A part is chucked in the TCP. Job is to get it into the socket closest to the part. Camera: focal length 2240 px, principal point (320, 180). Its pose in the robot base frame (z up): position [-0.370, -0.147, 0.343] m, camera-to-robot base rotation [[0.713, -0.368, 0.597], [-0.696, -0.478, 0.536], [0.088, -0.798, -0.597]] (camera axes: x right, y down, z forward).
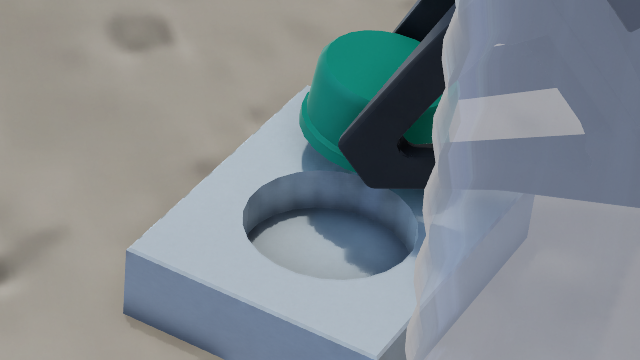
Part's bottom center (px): (373, 132)
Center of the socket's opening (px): (330, 223)
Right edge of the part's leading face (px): (446, 149)
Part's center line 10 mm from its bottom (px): (382, 99)
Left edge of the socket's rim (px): (242, 212)
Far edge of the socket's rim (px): (337, 171)
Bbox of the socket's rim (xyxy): [242, 170, 418, 280]
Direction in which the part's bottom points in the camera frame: [-0.22, 0.78, 0.59]
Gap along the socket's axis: 8.4 mm
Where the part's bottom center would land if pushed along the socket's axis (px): (369, 159)
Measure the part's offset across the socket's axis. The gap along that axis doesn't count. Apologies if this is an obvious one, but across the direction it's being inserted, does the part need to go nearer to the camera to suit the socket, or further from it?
nearer
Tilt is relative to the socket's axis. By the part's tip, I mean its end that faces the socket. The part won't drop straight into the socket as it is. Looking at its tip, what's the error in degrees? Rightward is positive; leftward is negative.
-8°
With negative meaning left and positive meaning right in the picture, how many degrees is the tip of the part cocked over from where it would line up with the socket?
-8°
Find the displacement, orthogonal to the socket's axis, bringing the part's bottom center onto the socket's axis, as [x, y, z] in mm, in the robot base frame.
[-25.5, -12.2, 0.0]
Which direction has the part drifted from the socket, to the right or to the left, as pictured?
It has drifted to the right.
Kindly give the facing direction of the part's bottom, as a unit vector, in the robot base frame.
[-0.09, 0.09, -0.99]
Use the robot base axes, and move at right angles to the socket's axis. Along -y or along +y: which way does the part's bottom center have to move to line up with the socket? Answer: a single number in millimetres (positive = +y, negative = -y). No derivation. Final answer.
-12.2
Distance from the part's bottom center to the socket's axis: 28.2 mm
